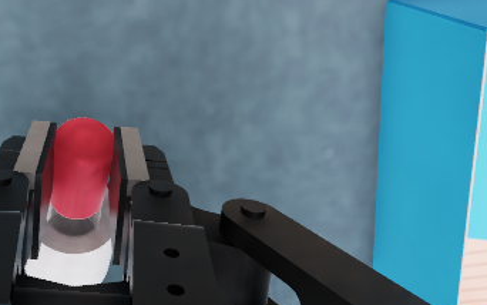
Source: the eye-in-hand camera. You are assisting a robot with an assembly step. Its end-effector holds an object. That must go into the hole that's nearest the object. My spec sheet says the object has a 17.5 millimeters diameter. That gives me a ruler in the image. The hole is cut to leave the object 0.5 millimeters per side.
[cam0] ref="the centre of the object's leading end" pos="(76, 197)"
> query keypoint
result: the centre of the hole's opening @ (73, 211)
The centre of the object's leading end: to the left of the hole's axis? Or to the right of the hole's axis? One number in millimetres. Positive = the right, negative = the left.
0.3
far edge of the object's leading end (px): (79, 174)
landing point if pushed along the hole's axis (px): (74, 211)
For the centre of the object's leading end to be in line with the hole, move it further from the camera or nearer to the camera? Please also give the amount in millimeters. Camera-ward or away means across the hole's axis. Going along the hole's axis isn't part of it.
further, 0.1 mm
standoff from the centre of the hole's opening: 8.3 mm
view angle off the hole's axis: 33.1°
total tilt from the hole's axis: 0.4°
